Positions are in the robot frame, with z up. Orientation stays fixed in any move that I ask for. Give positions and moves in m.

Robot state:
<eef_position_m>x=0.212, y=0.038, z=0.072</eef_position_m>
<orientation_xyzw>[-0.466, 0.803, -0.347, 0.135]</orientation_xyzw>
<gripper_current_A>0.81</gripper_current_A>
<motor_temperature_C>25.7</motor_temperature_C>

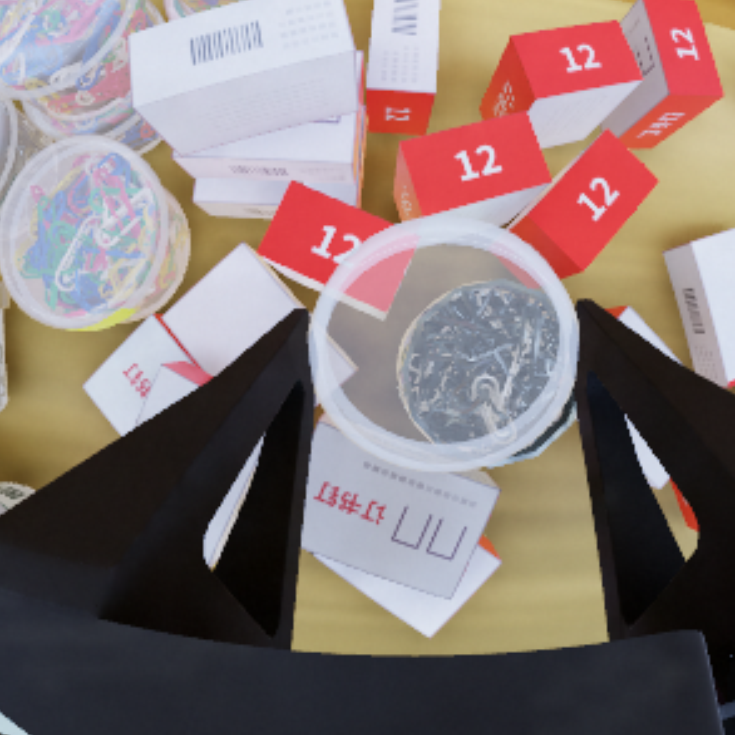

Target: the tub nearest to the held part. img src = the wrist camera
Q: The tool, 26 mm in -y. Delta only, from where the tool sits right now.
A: x=0.000, y=-0.026, z=0.000
